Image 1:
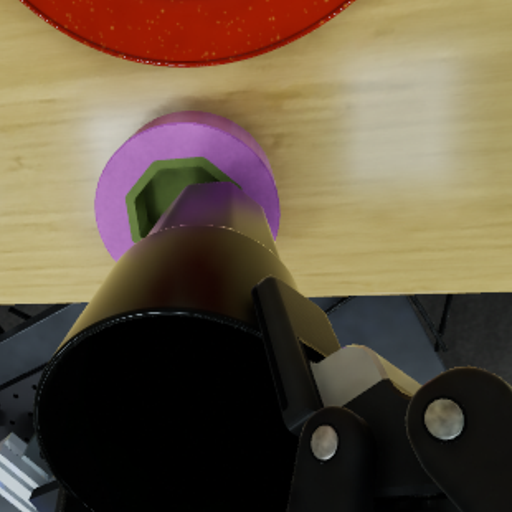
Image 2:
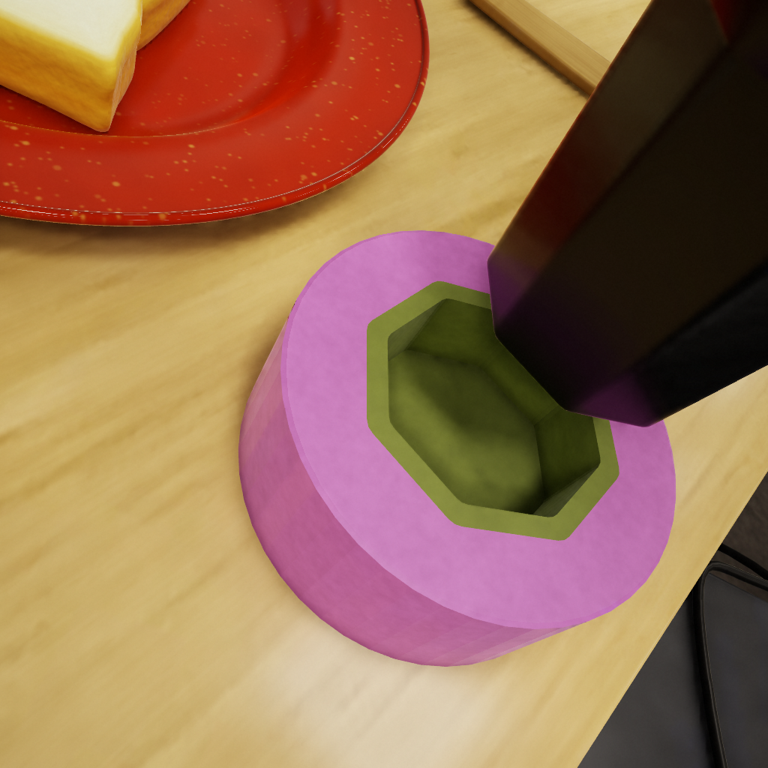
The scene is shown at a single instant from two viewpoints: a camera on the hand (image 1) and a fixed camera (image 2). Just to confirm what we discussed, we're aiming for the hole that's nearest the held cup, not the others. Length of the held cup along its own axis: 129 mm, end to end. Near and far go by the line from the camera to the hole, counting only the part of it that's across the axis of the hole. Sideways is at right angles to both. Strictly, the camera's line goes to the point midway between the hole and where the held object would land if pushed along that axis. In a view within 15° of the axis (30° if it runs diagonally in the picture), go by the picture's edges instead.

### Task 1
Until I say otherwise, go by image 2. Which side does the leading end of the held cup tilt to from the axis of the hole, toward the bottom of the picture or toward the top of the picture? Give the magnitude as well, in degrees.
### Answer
0°
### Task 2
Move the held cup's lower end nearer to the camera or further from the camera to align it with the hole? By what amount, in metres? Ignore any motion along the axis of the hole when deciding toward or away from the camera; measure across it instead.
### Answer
nearer, 0.017 m
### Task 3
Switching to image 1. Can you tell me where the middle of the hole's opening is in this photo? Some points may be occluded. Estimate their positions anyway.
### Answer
[185, 215]
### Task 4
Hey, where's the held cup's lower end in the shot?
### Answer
[214, 229]
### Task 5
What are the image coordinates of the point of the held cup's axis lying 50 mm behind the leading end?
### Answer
[206, 279]
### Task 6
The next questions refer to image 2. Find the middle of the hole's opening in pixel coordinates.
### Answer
[496, 400]
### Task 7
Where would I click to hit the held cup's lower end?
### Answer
[585, 323]
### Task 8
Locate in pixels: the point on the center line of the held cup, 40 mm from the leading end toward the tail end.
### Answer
[718, 201]
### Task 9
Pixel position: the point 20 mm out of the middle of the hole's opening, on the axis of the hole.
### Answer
[544, 355]
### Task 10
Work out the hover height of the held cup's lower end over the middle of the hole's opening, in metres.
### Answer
0.021 m
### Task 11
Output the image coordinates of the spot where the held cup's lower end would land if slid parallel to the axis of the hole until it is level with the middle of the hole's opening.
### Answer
[535, 370]
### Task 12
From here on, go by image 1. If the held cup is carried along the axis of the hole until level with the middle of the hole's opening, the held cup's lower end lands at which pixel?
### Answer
[216, 214]
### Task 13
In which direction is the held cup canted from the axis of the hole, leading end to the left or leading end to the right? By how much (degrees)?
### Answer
right, 1°
